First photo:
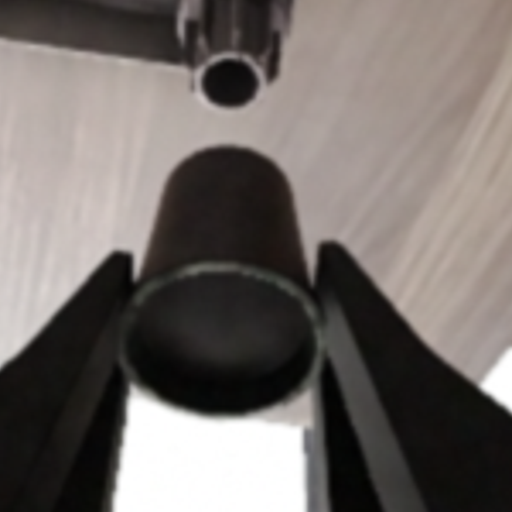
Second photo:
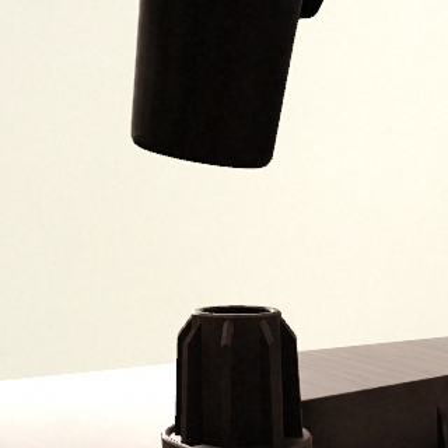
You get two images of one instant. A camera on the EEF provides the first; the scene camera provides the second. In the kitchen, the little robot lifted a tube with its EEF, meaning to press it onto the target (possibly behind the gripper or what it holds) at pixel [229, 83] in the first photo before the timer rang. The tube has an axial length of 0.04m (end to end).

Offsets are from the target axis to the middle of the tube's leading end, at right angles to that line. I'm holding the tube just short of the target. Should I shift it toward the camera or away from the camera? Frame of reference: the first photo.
I should shift it toward the camera.
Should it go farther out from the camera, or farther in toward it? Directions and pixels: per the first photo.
Farther in toward the camera, 7.9 mm.
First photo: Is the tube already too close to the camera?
No
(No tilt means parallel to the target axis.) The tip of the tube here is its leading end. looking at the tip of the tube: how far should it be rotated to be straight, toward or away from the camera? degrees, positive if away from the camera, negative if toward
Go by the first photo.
-13°
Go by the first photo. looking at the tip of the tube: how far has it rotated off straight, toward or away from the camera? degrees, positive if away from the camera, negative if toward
+13°
